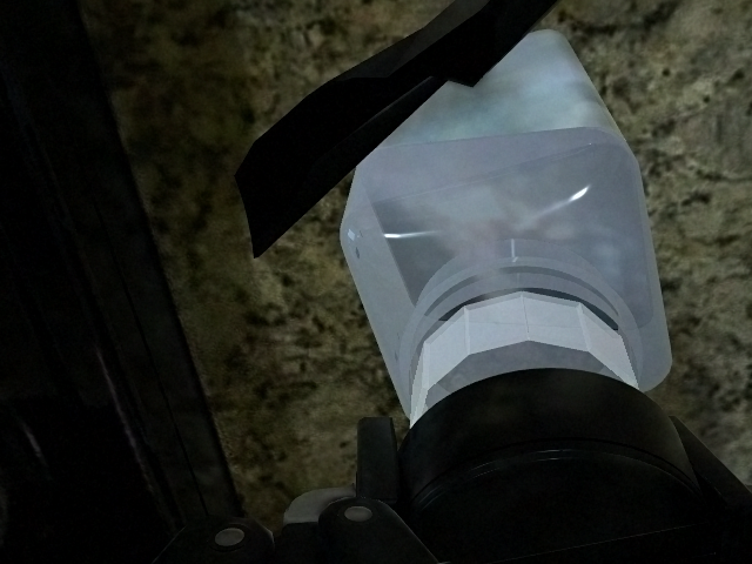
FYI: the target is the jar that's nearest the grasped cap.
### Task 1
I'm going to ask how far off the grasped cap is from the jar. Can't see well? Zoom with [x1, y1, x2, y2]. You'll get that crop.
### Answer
[300, 134, 730, 564]
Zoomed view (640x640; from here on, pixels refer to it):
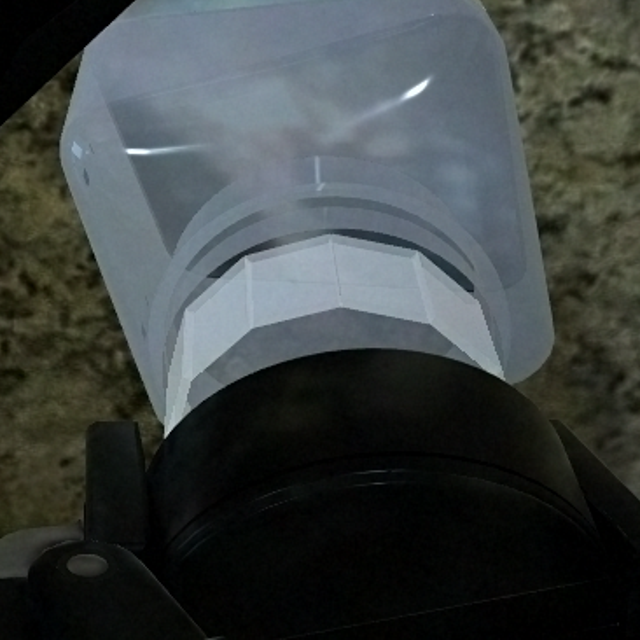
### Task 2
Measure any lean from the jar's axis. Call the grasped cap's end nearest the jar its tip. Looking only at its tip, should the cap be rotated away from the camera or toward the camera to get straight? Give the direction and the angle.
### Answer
Away from the camera, 5°
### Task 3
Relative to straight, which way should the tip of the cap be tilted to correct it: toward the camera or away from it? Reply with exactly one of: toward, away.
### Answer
away
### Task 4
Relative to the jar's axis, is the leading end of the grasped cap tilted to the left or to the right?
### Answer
Left
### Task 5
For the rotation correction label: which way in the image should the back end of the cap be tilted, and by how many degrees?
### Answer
Left, 3°
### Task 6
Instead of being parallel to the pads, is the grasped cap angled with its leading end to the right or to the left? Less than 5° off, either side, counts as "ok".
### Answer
ok
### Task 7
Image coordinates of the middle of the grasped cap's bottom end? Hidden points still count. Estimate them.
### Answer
[350, 506]
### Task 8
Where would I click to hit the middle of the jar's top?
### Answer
[338, 443]
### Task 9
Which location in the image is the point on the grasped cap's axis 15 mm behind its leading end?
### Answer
[370, 606]
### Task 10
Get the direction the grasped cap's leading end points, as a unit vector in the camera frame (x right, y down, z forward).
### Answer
[0.01, -0.57, 0.82]
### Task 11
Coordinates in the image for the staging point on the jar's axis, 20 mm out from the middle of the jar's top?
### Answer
[353, 553]
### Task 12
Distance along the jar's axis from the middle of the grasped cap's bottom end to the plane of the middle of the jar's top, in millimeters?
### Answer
12.3 mm
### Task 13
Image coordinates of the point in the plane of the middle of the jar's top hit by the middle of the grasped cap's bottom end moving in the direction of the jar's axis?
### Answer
[341, 441]
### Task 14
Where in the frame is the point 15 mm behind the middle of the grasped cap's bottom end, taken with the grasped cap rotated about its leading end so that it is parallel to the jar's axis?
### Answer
[363, 599]
